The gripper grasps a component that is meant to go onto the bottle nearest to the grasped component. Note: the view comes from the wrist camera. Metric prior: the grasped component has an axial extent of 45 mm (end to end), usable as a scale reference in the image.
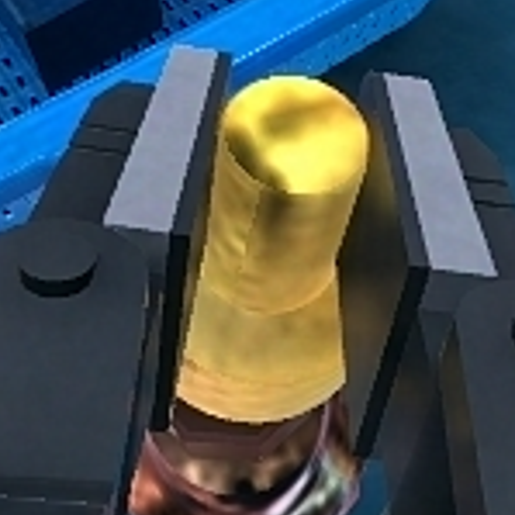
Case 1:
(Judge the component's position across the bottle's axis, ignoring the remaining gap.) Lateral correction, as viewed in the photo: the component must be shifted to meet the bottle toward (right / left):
Left

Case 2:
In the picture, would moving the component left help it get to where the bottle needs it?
Yes

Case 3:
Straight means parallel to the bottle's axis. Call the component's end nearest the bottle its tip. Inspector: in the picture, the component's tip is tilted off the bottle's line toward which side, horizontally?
Left

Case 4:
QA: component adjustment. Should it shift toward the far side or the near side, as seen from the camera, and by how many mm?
Near side, 4.2 mm

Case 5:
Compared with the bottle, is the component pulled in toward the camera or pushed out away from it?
Pushed out

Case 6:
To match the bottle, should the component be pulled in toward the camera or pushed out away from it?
Pulled in

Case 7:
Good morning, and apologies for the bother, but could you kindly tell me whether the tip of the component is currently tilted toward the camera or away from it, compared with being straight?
Toward

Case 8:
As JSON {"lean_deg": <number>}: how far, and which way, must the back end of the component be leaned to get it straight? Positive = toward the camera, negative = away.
{"lean_deg": 4}
